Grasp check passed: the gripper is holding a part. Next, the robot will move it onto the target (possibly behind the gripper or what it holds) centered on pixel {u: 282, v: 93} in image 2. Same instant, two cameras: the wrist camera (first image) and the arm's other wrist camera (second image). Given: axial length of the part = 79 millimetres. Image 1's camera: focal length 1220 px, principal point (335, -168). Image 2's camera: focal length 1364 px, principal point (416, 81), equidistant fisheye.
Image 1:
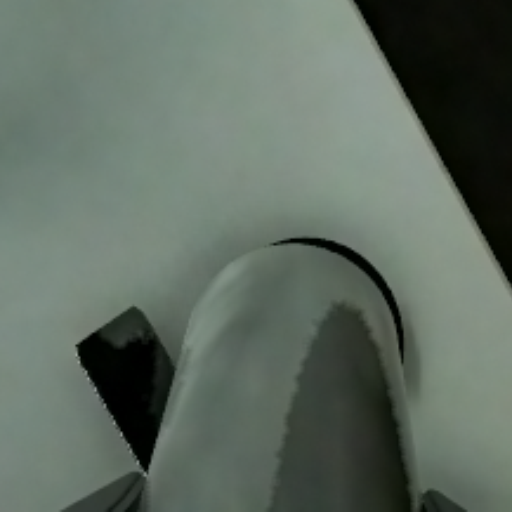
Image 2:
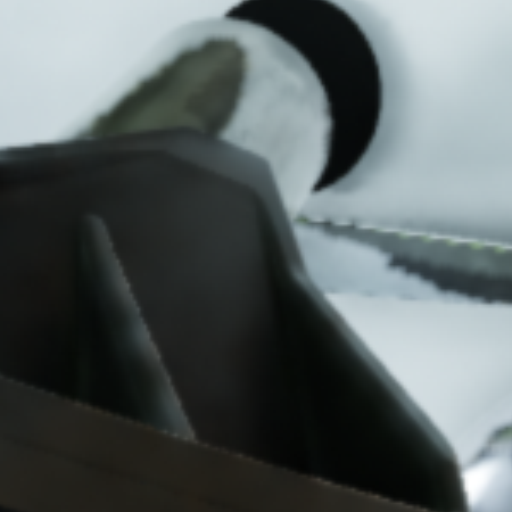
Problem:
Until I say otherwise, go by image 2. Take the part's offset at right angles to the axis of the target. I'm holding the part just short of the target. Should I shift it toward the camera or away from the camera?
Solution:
I should shift it toward the camera.

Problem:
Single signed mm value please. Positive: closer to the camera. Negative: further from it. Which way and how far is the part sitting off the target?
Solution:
-3.1

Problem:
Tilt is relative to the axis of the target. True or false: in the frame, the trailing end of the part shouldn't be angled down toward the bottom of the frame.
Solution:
True

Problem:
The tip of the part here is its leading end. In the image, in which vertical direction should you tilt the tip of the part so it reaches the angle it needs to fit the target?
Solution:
Down

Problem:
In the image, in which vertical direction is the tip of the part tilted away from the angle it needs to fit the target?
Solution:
Up

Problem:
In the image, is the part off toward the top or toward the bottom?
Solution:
Bottom

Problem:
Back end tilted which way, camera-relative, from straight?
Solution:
Toward the camera.
